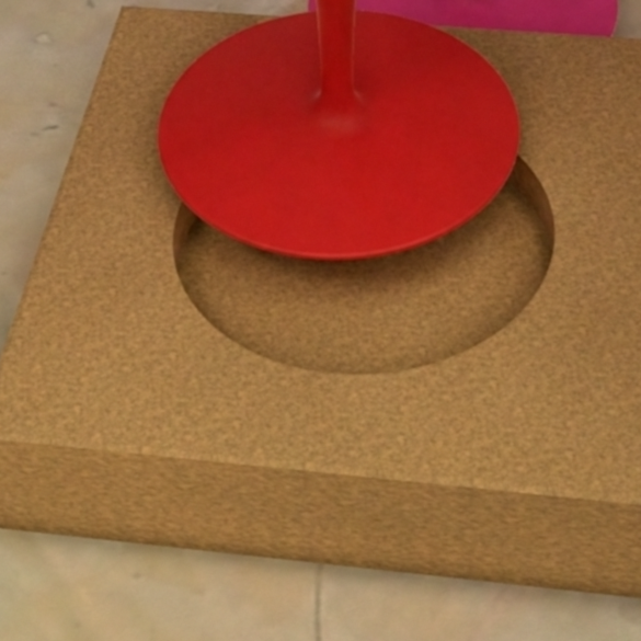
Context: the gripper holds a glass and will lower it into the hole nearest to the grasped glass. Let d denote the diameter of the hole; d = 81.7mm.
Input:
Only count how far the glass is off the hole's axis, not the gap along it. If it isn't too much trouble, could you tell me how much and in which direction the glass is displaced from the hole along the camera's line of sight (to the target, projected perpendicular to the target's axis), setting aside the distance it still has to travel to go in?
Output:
25.9 mm away from the camera

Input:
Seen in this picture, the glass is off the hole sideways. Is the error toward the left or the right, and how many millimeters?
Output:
Toward the left, 4.3 mm

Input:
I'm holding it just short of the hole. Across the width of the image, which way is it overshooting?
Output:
To the left.

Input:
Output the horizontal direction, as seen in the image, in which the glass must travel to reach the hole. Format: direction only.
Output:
right
